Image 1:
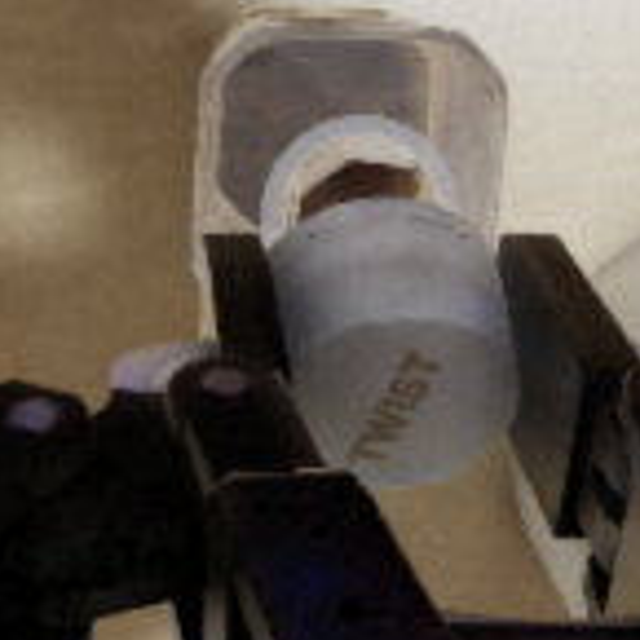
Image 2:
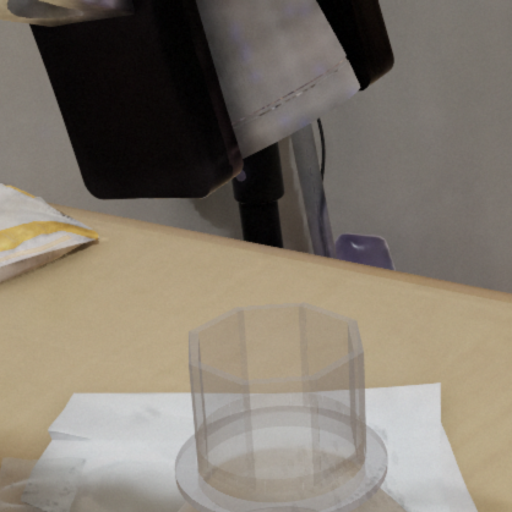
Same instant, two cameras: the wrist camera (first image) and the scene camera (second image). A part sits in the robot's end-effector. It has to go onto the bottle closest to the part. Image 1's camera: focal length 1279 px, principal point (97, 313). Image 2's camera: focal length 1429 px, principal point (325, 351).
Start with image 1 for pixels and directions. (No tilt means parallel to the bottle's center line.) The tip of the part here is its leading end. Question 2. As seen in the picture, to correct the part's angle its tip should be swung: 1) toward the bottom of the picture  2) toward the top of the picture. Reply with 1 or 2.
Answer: 1

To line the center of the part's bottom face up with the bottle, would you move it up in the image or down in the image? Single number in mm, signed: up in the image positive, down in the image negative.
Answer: 2.4

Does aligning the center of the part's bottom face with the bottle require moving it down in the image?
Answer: no

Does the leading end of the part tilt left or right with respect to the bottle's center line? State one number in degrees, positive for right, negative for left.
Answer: -4

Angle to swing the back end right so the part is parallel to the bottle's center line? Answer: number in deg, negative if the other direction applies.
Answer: -4

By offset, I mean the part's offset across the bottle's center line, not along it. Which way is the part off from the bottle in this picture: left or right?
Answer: left
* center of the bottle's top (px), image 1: (368, 234)
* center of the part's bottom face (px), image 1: (372, 295)
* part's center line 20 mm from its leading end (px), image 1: (393, 402)
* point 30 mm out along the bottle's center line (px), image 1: (387, 278)
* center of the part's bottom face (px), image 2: (255, 138)
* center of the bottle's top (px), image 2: (274, 341)
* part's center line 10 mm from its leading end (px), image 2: (222, 71)
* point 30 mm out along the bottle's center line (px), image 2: (262, 144)
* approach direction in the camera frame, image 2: [0.04, 0.89, 0.46]
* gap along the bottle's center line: 30.0 mm
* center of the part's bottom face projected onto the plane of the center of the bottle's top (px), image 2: (267, 332)
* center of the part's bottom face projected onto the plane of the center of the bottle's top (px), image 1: (355, 250)

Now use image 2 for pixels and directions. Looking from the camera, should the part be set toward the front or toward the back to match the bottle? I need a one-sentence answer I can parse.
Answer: It should be set toward the front.

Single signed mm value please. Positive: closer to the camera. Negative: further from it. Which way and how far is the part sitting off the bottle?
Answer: -2.9
